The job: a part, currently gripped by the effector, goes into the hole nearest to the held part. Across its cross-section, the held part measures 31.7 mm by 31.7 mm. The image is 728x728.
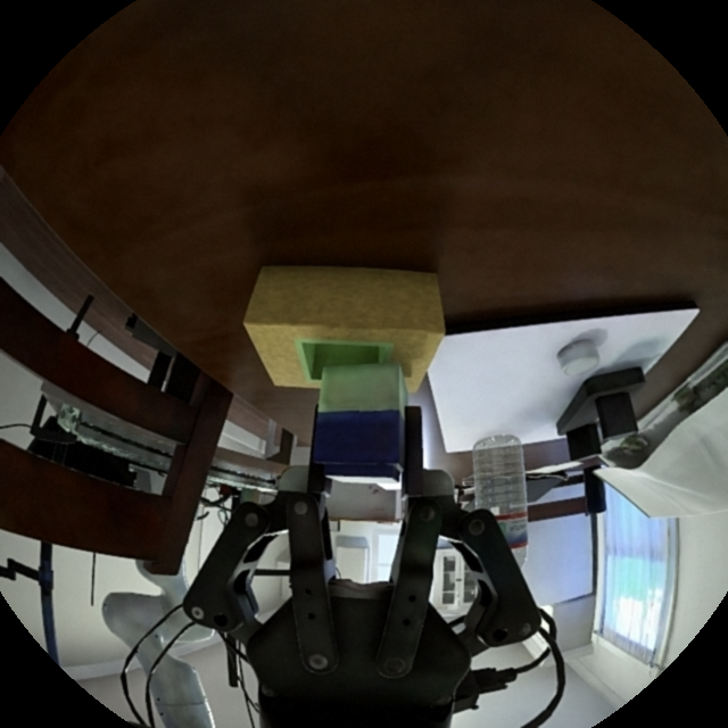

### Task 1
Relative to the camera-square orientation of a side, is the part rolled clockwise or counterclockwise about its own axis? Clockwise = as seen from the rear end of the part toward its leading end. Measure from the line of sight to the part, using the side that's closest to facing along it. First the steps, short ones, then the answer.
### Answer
Across its leading end, its midline runs from [335, 382] to [404, 378]
Square to the camera, that would run from [333, 378] to [404, 382]
So it's rolled about 14° counterclockwise
Answer: Counterclockwise
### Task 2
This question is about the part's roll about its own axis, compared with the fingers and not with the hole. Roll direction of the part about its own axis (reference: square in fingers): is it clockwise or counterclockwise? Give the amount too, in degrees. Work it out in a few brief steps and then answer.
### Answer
Across its leading end, its midline runs from [335, 382] to [404, 378]
Square in the fingers, that would run from [333, 379] to [404, 381]
So it's rolled about 12° counterclockwise
Answer: 12° counterclockwise
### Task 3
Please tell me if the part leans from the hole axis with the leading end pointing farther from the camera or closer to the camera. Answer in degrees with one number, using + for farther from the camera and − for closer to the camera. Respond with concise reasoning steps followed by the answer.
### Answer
If it were straight, the part would be seen about 64° from end-on
It's seen about 66° from end-on
Its rear end leans 66 - 64 = 2° farther from the camera, so its leading end points closer to the camera
Answer: -2
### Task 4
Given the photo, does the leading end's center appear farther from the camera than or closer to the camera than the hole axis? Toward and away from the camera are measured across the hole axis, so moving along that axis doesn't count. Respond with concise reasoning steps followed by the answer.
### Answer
Leading end at [368, 380], hole at [344, 364]
Gap along the axis ≈ 5.0 mm
Pushed straight in, it lands at [369, 370]
Its miss has a component of 4.3 px farther from the camera
Scale that way ≈ 1.05 px/mm
Offset = 4.3 / 1.05 = 4.1 mm
Answer: Farther
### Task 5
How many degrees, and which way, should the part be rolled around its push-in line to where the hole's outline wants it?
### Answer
16° clockwise.
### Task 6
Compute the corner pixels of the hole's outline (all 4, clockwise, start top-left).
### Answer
[301, 342], [385, 346], [378, 382], [311, 379]
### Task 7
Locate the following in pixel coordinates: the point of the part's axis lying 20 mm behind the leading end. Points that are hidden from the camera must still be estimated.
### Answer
[366, 423]
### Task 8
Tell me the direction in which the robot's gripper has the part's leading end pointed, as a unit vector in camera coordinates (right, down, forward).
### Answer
[0.05, -0.89, 0.46]
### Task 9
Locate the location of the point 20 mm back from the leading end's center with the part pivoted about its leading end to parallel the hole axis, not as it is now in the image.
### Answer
[367, 423]
